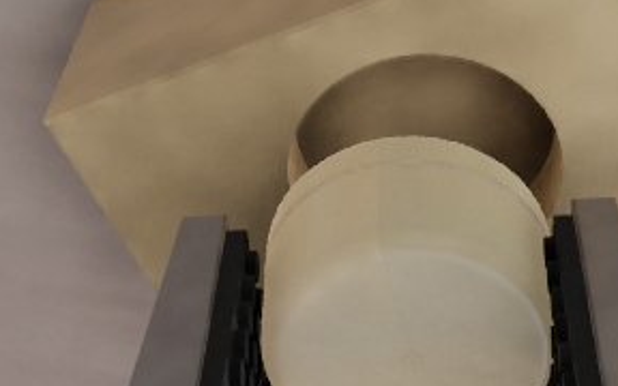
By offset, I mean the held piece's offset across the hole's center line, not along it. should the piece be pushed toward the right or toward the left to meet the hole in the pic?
toward the right

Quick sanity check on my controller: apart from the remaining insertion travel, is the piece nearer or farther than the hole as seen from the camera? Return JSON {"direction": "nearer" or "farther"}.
{"direction": "farther"}

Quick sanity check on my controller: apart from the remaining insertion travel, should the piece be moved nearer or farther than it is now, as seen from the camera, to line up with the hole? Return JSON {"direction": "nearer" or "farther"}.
{"direction": "nearer"}
